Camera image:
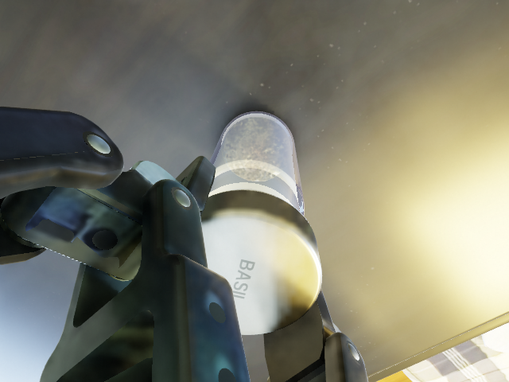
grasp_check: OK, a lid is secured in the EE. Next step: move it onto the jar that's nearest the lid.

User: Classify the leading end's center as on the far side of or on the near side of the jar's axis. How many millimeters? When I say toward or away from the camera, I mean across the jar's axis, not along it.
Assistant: Near side, 2 mm

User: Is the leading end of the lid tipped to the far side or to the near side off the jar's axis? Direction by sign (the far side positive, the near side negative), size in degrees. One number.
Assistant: 1
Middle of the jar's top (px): (248, 214)
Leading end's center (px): (245, 251)
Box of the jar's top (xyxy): [195, 164, 303, 257]
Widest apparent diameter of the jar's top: 108 px
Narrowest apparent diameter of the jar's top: 92 px
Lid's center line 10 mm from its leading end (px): (243, 272)
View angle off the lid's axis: 38°
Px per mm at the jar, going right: 2.6
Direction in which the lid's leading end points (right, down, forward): [0.05, -0.46, 0.89]
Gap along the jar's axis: 26 mm
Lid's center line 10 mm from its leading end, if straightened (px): (243, 273)
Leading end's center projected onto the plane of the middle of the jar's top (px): (250, 209)
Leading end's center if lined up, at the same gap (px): (242, 256)
